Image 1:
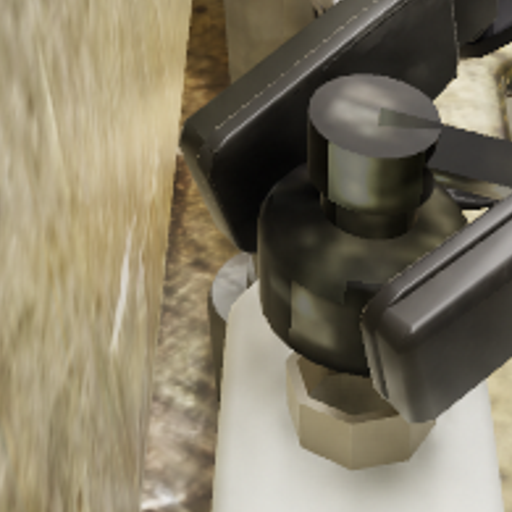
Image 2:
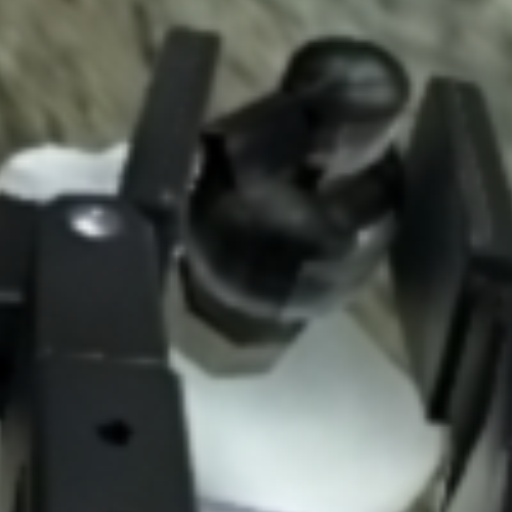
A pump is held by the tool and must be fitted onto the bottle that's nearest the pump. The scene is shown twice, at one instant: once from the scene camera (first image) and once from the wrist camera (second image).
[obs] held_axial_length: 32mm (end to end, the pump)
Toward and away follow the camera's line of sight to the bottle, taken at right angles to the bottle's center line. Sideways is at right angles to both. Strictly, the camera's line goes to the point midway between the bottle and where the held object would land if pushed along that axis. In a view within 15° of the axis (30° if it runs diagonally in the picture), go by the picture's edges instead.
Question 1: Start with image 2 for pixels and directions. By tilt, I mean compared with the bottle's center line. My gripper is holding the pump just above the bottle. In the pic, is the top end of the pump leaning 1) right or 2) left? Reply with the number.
2

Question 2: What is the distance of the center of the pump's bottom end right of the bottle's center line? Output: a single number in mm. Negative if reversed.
+0.5
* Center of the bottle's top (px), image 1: [361, 368]
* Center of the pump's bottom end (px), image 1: [361, 304]
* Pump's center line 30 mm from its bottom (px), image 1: [374, 118]
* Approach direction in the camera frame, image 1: [-0.03, 0.72, 0.70]
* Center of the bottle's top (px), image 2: [248, 283]
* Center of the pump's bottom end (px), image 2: [280, 243]
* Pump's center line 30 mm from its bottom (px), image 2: [348, 79]
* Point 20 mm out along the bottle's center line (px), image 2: [305, 198]
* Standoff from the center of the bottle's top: 10.6 mm
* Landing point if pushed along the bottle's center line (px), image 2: [250, 285]
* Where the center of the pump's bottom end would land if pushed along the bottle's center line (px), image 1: [361, 365]
